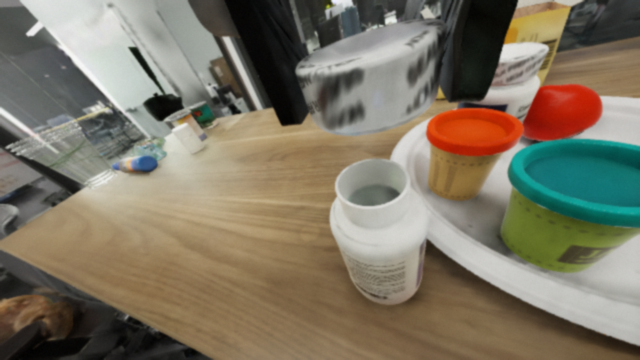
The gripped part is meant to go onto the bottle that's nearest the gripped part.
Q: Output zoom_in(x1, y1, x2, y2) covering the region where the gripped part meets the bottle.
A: zoom_in(230, 10, 530, 310)
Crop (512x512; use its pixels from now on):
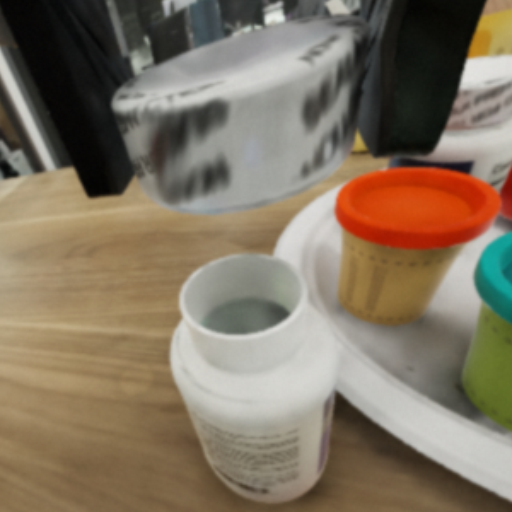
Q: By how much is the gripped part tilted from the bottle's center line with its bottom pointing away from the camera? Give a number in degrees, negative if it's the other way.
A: +2
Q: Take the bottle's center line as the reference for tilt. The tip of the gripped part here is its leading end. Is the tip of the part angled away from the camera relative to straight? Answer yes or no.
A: yes
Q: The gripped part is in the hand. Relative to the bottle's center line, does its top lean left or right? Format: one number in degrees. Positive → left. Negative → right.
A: 0
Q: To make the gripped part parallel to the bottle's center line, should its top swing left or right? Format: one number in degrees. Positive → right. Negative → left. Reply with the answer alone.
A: 0
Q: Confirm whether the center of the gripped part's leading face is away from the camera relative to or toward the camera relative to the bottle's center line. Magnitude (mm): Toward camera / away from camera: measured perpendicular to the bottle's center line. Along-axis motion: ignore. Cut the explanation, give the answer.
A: 2 mm away
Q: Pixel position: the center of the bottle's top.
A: [239, 290]
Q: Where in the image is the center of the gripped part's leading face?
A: [237, 163]
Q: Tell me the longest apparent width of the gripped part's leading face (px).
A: 214
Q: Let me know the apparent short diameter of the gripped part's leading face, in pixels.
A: 85
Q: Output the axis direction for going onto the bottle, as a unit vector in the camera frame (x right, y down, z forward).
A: [0.27, 0.74, 0.62]
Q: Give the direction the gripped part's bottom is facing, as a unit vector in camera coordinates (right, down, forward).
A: [0.28, 0.72, 0.64]
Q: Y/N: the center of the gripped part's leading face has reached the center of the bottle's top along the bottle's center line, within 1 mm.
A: No
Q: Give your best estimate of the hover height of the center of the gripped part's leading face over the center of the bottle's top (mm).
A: 30
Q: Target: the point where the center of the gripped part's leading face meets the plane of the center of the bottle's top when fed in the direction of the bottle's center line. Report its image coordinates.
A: [251, 282]
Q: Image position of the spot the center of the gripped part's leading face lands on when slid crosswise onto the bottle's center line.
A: [221, 172]
